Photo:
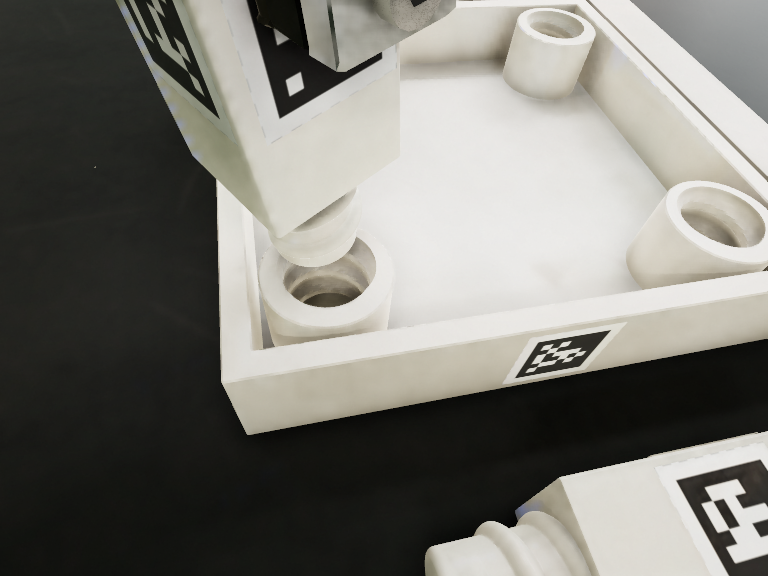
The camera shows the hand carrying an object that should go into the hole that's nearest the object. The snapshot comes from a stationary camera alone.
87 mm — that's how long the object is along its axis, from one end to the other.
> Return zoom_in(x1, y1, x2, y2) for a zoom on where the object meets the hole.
zoom_in(120, 0, 580, 460)
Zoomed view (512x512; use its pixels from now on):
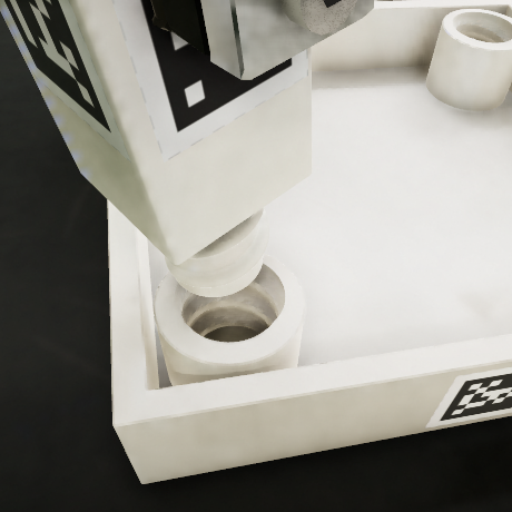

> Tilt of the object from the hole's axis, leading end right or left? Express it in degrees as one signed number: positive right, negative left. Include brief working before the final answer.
Leading end at (218,262)
50 mm back along its center line: (161,40)
If it were straight, that would be at (201,26)
The difference has a component of 40.1 px left
At about 7.17 px/mm, that's 40.1 / 7.17 = 5.6 mm
Its top leans asin(5.6 / 50) = 6° that way, so its leading end points right
Final answer: 6

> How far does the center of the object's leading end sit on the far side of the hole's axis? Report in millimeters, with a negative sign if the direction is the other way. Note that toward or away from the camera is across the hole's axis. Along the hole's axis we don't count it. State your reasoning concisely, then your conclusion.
Leading end at (218,262), hole at (231,296)
Gap along the axis ≈ 2.7 mm
Pushed straight in, it lands at (218,270)
Its miss has a component of 26.3 px away from the camera
Scale that way ≈ 3.48 px/mm
Offset = 26.3 / 3.48 = 7.6 mm
Final answer: 7.6

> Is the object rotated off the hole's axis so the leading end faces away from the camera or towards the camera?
Away

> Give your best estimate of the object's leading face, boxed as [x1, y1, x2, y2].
[172, 227, 263, 300]

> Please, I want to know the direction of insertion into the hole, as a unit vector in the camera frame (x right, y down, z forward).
[-0.07, 0.59, 0.80]

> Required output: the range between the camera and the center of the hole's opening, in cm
11.5 cm
